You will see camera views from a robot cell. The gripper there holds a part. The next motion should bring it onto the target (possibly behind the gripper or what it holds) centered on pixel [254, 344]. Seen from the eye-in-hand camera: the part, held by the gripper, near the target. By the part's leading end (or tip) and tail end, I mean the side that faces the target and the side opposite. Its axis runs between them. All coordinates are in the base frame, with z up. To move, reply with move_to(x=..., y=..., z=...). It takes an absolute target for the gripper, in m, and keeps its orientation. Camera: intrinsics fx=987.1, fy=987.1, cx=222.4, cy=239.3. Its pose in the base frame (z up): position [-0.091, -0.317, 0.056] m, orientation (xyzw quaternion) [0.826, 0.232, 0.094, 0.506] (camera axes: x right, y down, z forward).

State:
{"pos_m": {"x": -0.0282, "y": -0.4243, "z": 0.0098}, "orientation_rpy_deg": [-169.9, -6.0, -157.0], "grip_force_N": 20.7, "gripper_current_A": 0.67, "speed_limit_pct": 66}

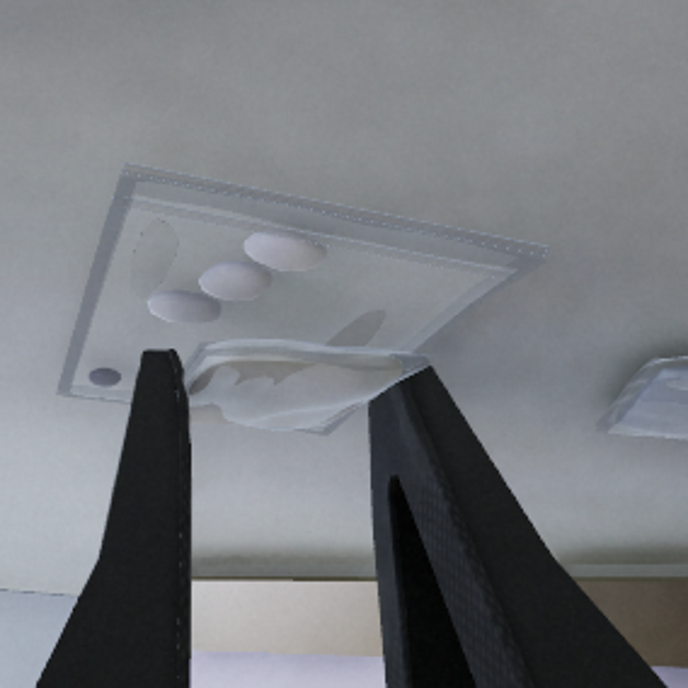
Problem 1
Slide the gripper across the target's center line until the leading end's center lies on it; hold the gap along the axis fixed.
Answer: move_to(x=-0.0308, y=-0.4262, z=0.0098)
